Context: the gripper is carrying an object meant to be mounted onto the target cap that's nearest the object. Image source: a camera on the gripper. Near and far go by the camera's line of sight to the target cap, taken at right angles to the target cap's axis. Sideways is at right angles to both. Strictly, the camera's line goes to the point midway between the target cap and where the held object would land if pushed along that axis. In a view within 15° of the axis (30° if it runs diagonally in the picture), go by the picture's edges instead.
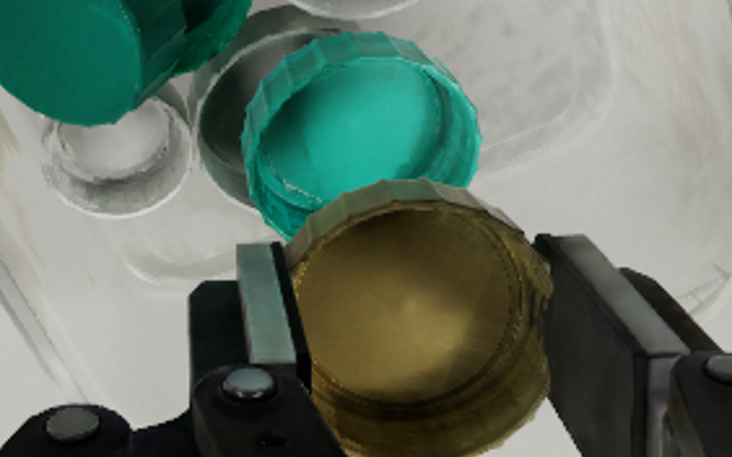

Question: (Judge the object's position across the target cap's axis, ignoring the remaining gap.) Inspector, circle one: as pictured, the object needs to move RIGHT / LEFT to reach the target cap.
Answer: Right

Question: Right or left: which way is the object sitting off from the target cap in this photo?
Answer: left

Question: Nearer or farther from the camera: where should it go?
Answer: nearer

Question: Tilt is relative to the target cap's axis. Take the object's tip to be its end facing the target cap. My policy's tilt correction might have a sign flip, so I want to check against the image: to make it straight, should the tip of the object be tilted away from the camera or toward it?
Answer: The tip should be tilted toward the camera.

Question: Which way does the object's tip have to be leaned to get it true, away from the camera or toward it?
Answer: Toward
